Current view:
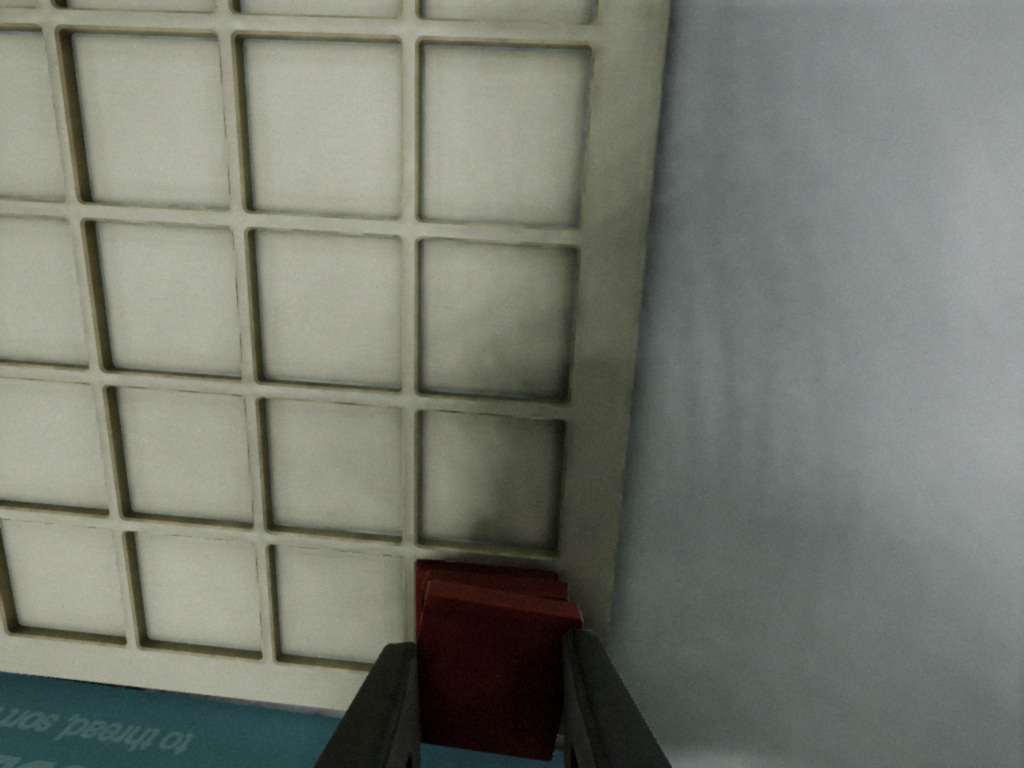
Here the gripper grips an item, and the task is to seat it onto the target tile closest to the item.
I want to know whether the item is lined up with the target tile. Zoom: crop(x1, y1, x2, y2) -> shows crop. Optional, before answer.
crop(340, 448, 660, 768)
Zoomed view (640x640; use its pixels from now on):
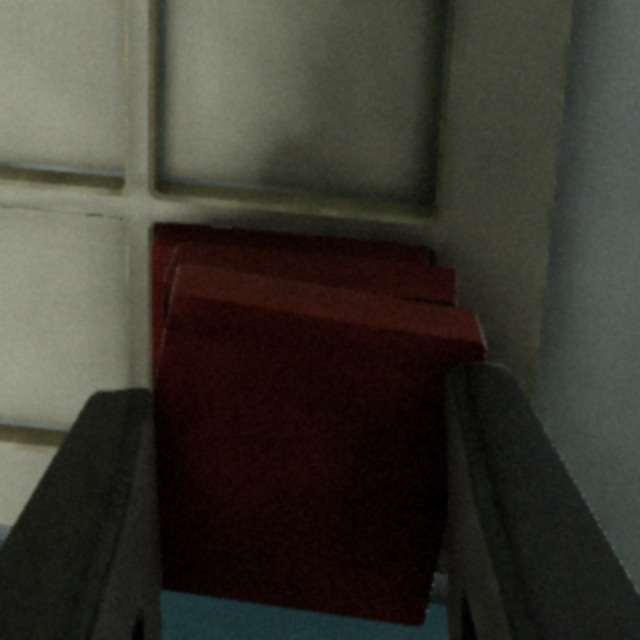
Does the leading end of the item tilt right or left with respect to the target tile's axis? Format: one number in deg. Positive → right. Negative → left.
-6
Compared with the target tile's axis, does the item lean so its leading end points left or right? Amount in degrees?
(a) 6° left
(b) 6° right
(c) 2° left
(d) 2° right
a
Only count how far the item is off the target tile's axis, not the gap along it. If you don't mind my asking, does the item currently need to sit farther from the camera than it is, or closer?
farther
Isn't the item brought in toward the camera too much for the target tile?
Yes
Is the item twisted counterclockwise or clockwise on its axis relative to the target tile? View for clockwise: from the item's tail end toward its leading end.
Clockwise
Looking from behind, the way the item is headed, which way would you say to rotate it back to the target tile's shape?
Counterclockwise.
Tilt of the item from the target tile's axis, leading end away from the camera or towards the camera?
Away
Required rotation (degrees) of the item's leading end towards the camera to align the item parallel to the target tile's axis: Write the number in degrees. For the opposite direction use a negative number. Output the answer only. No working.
7
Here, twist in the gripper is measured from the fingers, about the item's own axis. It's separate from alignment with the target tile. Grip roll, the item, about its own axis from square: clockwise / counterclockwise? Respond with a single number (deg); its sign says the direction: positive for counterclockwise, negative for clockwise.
-12
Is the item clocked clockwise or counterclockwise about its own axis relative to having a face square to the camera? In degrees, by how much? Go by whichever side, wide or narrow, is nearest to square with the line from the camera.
Clockwise, 12°
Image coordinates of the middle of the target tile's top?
[302, 414]
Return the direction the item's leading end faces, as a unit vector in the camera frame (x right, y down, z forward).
[-0.04, -0.14, 0.99]
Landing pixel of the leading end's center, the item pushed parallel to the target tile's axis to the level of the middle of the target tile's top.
[306, 392]
